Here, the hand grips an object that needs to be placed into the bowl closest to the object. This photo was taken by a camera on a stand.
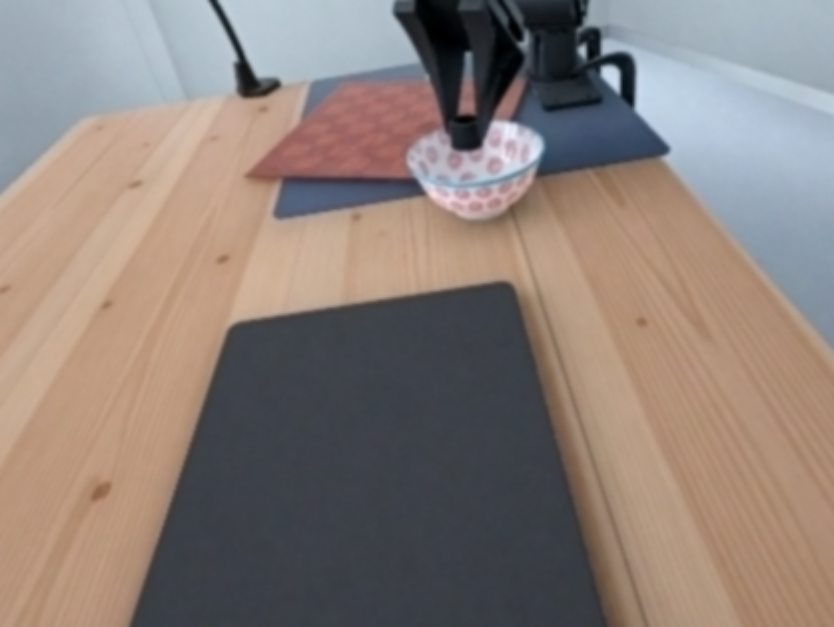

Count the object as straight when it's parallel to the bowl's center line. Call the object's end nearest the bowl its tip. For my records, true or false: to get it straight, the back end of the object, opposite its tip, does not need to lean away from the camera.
True

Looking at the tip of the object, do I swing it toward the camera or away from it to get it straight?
Away

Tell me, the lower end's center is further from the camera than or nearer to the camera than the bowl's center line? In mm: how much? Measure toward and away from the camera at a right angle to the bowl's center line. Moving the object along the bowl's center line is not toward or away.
Can't tell exactly from this view: somewhere between 4.0 mm nearer and 12.0 mm further. A closer look or another angle would help.

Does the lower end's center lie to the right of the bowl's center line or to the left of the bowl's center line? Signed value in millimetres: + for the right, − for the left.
-6.5

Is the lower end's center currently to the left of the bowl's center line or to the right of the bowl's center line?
left

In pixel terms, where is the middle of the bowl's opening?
(475, 149)

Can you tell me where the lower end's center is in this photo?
(467, 146)

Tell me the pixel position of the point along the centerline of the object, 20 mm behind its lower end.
(465, 124)

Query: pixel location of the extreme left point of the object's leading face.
(450, 147)

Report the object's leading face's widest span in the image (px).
33 px

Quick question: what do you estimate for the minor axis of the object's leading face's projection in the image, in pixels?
12 px

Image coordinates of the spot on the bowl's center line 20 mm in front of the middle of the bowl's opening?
(472, 128)

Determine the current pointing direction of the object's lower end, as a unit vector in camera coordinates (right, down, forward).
[0.08, 0.88, 0.46]

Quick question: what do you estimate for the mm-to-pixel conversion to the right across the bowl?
1.1

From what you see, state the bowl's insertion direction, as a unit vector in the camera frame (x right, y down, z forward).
[0.14, 0.82, 0.55]

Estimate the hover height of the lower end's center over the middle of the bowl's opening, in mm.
2.1 mm
